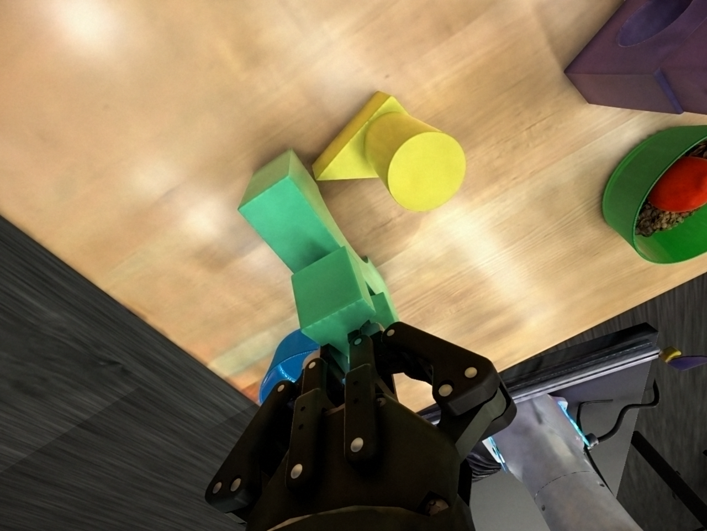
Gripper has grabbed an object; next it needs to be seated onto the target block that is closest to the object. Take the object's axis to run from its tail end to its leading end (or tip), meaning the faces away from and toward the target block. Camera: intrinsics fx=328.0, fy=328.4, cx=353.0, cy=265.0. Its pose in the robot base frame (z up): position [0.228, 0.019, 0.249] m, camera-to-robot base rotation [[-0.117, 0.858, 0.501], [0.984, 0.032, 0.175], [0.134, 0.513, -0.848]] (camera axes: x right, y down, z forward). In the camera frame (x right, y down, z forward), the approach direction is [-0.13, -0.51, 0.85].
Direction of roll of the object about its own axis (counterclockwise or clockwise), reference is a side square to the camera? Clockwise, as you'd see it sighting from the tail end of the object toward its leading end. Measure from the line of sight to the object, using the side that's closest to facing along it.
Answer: Counterclockwise

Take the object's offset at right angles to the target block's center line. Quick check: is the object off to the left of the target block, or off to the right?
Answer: It's off to the right.

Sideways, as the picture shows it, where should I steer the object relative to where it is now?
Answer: Further left

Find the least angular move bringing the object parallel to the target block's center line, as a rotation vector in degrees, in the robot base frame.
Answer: [9, -15, 0]

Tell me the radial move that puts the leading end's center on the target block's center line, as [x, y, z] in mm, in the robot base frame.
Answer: [1.5, -6.9, 0.0]

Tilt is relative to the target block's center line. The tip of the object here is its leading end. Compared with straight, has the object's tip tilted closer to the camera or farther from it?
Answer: Closer to the camera.

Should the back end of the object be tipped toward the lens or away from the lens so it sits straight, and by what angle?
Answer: Toward the lens, 17°

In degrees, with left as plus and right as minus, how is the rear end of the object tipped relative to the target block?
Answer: -5°

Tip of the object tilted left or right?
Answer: Left

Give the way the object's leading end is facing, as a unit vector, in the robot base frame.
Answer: [-0.26, -0.15, -0.95]

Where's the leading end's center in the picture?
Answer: (346, 290)

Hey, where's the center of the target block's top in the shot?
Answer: (334, 281)

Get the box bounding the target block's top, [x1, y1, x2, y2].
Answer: [236, 174, 405, 355]

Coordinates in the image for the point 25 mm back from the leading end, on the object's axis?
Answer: (355, 322)

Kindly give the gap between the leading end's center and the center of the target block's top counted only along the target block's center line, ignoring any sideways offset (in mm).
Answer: 13 mm

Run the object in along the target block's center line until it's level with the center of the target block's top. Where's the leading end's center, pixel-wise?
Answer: (344, 280)

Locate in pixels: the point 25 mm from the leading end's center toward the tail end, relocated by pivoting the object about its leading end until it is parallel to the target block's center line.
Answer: (351, 315)
